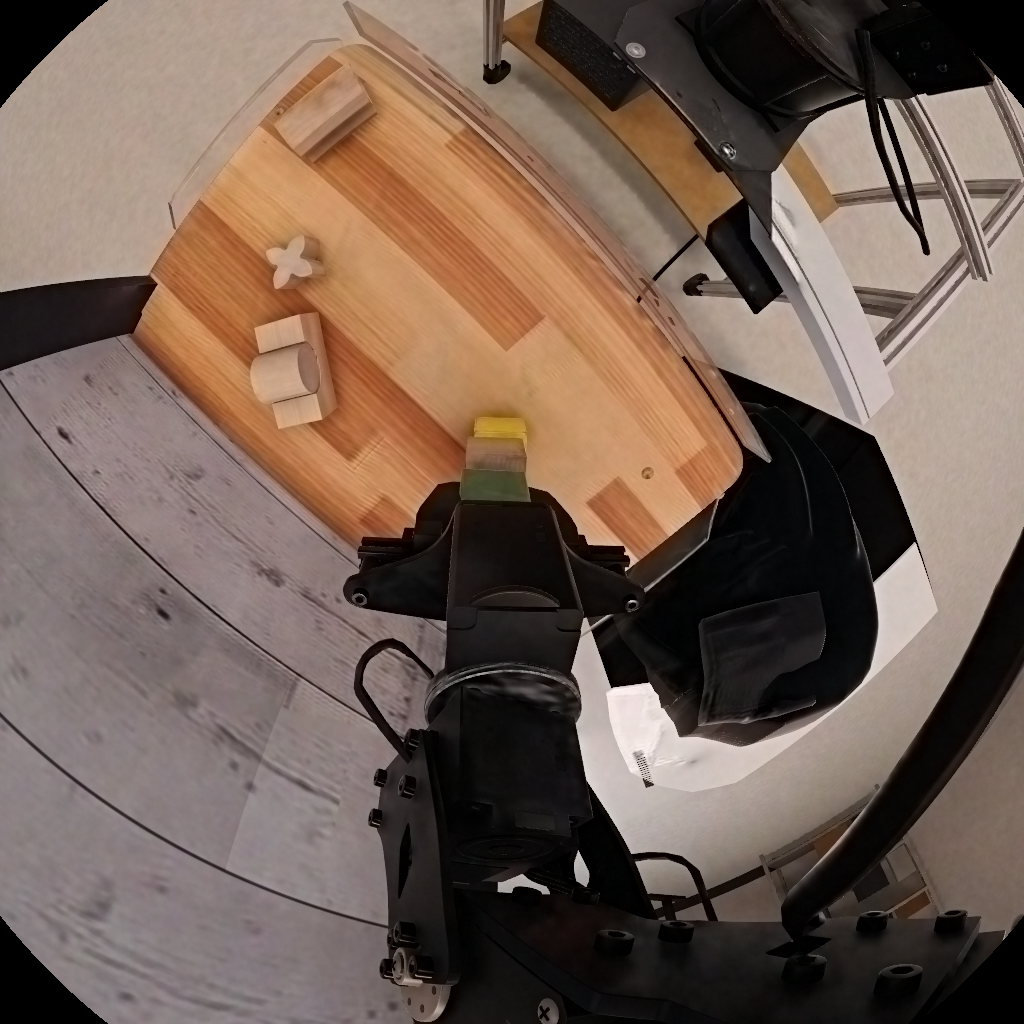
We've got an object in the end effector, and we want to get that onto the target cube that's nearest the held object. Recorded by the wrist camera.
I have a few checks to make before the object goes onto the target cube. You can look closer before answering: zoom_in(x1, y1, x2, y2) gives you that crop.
zoom_in(440, 430, 550, 540)
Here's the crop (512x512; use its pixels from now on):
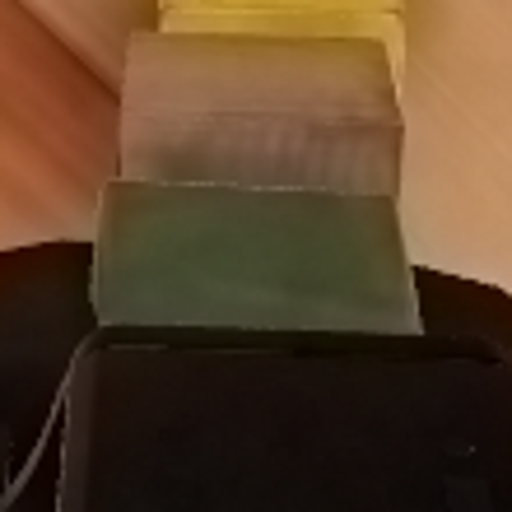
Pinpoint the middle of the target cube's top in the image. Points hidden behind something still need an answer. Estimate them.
x=256, y=247
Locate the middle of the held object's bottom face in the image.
x=239, y=313
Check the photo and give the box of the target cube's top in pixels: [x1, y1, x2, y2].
[112, 113, 406, 374]
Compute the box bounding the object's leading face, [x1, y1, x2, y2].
[89, 174, 399, 442]
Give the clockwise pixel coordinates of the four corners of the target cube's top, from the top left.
x=117, y=113, x=406, y=124, x=386, y=374, x=112, y=365
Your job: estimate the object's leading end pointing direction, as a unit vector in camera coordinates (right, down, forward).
[-0.06, -0.53, 0.85]
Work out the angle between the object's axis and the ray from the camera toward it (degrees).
30°
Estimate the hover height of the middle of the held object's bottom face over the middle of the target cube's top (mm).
16 mm
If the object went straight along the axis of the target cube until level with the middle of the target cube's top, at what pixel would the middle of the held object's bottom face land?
x=238, y=248
